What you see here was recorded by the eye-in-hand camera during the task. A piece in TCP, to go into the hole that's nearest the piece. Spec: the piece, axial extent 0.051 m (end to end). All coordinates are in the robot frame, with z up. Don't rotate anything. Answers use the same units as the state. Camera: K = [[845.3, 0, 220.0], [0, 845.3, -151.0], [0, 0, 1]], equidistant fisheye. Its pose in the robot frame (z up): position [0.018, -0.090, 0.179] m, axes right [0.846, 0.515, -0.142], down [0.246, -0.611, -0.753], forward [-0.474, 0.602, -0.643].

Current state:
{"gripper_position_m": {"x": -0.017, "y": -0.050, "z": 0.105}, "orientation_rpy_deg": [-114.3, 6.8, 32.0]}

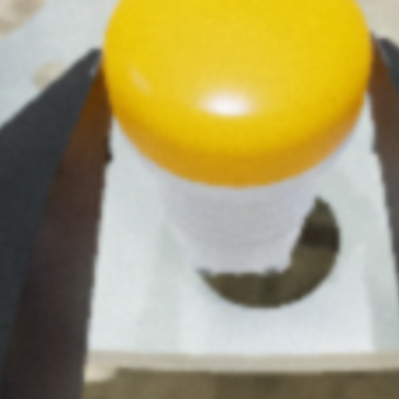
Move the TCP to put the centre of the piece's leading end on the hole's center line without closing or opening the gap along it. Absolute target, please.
{"x": -0.014, "y": -0.047, "z": 0.105}
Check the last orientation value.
[-114.3, 6.8, 32.0]
